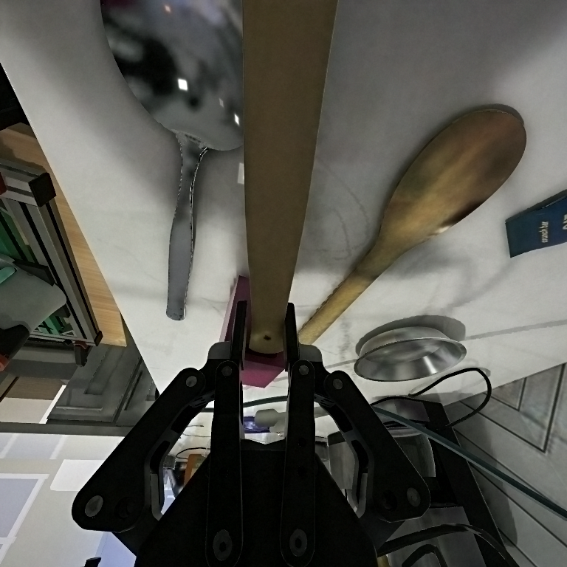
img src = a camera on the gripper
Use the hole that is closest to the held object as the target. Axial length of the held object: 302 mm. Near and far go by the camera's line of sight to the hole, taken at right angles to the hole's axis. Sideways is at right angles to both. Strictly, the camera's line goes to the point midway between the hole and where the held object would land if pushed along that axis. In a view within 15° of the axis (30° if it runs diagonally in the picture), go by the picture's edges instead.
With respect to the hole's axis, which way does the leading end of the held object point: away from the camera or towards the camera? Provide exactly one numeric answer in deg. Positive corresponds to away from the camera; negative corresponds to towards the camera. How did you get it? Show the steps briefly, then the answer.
Leading end at [266, 349]
50 mm back along its center line: [268, 312]
If it were straight, that would be at [294, 314]
The difference has a component of 11.4 px towards the camera
At about 1.29 px/mm, that's 11.4 / 1.29 = 8.8 mm
Its rear end leans asin(8.8 / 50) = 10° that way, so its leading end points away from the camera
=> 10
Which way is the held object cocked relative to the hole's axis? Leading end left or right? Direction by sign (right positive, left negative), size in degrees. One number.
14
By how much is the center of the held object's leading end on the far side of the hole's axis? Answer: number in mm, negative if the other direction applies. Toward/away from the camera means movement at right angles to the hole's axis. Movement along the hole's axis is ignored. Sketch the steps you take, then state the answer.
Leading end at [266, 349], hole at [259, 350]
Gap along the axis ≈ 3.1 mm
Pushed straight in, it lands at [264, 351]
Its miss has a component of 2.6 px away from the camera
Scale that way ≈ 1.19 px/mm
Offset = 2.6 / 1.19 = 2.2 mm
=> 2.2
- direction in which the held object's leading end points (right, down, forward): [-0.09, 0.65, 0.75]
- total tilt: 18 deg
